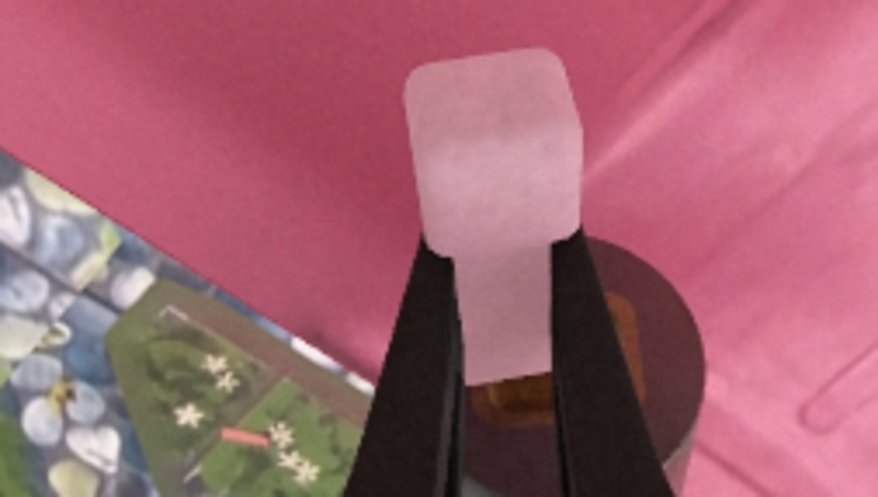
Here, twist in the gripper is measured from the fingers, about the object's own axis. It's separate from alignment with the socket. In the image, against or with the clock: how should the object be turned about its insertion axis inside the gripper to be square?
with the clock
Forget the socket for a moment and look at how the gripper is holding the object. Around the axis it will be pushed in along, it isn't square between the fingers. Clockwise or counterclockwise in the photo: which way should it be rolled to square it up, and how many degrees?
clockwise, 9 degrees
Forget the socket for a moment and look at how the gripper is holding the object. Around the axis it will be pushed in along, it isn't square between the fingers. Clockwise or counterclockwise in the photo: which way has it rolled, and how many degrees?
counterclockwise, 9 degrees
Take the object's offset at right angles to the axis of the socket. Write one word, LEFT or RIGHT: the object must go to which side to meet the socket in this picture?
RIGHT
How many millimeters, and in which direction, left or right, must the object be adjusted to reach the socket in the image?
7 mm, right
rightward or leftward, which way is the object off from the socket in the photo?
leftward
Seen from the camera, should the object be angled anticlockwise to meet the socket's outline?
No
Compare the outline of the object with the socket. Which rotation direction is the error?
Counterclockwise
